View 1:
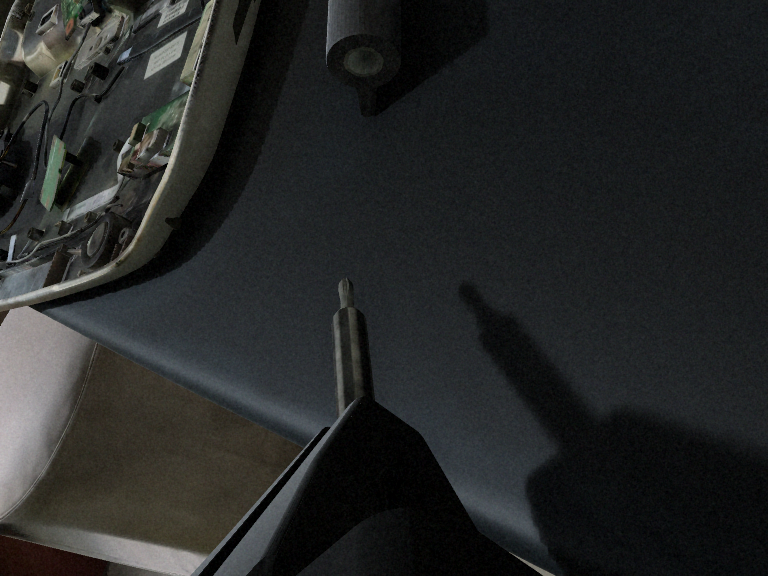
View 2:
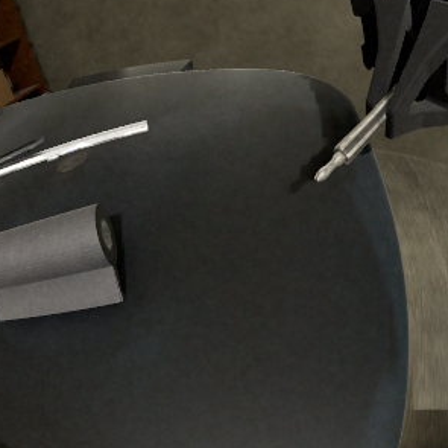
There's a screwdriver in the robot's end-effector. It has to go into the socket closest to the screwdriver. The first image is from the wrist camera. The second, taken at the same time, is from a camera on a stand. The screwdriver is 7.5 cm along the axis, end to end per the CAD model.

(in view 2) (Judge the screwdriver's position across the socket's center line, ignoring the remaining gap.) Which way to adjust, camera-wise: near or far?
Far.
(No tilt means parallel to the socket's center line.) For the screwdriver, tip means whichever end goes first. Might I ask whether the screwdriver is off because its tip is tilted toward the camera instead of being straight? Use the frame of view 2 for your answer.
Yes
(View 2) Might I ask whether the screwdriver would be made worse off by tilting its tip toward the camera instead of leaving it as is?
Yes
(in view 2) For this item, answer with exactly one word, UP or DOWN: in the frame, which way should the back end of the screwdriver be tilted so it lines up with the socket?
DOWN
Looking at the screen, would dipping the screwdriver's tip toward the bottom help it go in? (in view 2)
No
